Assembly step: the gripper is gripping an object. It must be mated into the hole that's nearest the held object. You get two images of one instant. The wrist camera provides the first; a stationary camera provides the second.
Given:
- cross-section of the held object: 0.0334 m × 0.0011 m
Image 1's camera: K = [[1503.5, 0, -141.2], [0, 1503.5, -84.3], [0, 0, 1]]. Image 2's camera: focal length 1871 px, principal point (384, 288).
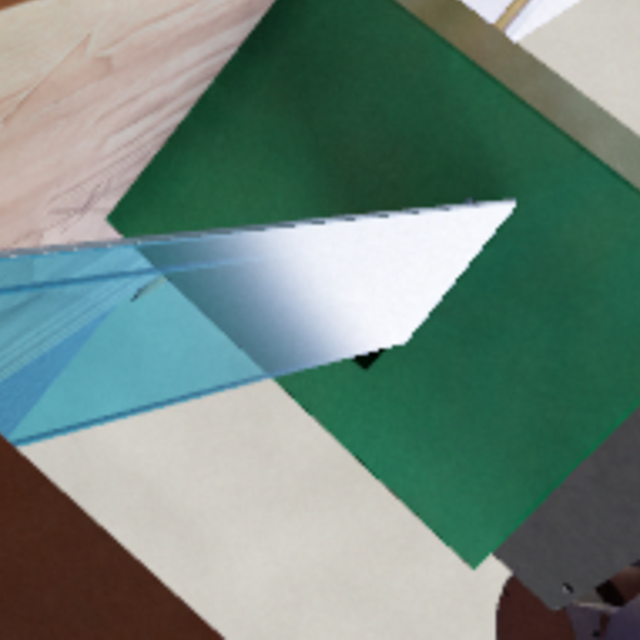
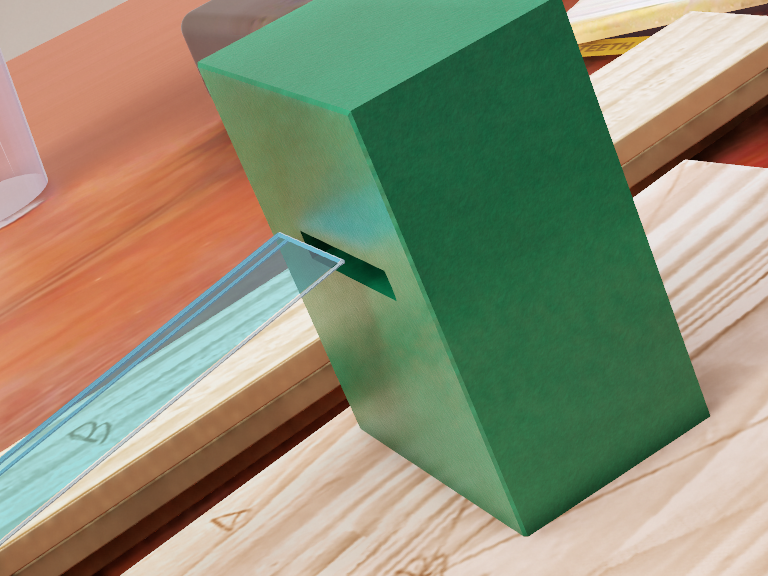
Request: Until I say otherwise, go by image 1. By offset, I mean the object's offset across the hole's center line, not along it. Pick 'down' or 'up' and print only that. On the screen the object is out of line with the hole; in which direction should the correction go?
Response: down
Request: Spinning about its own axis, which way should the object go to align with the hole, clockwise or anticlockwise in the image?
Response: It should go clockwise.
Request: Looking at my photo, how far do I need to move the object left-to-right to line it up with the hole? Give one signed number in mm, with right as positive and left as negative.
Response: -7.9 mm
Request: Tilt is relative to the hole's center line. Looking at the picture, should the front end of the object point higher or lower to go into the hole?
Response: higher
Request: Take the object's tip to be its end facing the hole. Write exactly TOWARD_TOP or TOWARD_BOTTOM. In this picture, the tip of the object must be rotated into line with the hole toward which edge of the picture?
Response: TOWARD_TOP
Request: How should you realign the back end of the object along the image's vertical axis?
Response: Tilt it down
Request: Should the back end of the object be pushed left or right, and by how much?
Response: Right, 7.5°
